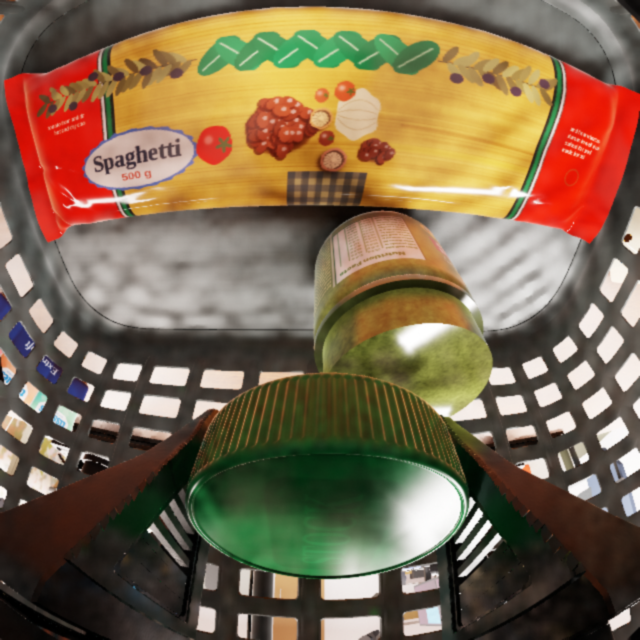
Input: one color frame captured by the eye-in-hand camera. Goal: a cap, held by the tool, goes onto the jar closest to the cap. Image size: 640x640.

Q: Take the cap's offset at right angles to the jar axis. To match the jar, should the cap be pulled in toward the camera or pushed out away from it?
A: Pushed out
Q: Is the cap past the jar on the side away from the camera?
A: No
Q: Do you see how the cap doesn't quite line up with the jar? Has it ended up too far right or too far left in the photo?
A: It's ended up too far left.
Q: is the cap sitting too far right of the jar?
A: no
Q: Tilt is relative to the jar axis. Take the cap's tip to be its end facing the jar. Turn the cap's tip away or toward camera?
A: toward
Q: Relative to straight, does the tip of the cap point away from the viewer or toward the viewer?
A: away
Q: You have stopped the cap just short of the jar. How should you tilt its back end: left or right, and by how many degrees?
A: Left, 2°
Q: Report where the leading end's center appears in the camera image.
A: [327, 473]
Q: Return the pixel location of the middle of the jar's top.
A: [411, 389]
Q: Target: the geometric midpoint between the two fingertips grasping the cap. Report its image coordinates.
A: [328, 433]
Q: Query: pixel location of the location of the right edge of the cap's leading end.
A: [450, 452]
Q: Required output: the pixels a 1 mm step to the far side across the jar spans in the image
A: 1.7
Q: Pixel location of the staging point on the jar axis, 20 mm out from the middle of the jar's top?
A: [422, 441]
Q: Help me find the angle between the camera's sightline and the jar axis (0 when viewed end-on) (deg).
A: 56
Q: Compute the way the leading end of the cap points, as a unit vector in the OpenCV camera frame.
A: [0.02, -0.42, 0.91]
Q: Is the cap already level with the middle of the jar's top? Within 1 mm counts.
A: no
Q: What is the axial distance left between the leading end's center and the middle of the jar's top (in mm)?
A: 29.9
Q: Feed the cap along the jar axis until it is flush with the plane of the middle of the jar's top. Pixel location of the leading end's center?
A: [326, 386]
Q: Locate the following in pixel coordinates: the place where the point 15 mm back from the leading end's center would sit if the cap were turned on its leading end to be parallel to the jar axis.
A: [327, 526]
